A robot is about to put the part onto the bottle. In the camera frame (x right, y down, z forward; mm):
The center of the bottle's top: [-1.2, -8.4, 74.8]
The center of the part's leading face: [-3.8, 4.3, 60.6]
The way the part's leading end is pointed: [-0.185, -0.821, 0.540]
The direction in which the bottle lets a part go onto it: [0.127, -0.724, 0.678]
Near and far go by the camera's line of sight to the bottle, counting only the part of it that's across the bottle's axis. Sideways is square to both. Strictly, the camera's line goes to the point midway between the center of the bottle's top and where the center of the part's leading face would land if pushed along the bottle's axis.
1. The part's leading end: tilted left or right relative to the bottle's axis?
Left

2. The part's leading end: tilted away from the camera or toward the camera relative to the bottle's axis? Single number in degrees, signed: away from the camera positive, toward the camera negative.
-7

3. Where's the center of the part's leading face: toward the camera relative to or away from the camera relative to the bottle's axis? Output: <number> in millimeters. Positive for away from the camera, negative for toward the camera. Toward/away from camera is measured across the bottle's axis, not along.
-2

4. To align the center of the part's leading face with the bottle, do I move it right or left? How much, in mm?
0 mm
